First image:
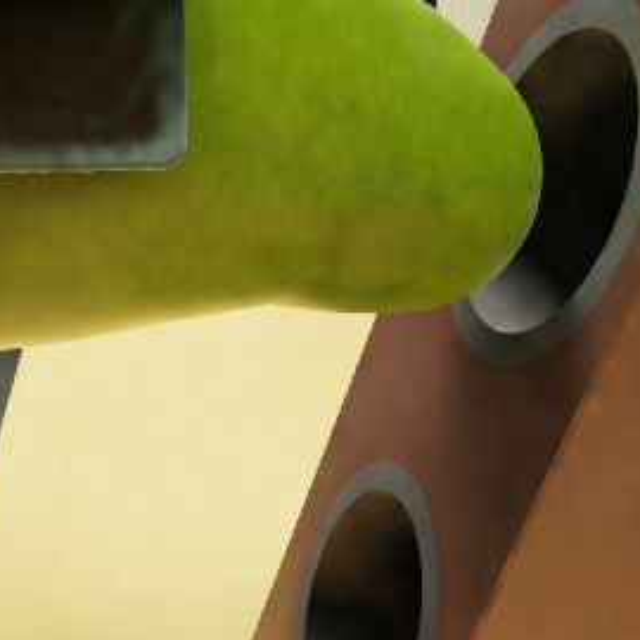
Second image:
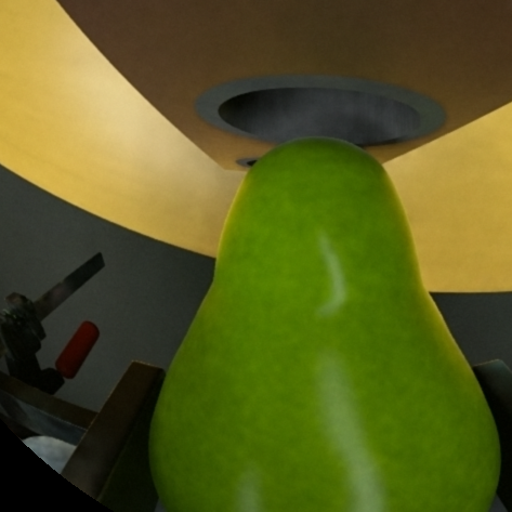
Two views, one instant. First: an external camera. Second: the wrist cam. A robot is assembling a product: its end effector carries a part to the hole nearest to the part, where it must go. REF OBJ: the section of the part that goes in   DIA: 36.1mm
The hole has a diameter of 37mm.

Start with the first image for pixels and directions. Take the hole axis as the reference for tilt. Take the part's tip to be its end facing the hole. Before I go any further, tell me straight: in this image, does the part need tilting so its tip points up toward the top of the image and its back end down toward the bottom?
Yes
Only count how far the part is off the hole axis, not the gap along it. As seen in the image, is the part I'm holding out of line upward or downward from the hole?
downward
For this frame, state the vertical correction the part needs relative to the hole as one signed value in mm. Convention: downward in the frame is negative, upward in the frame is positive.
+4.7 mm
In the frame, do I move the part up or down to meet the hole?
up
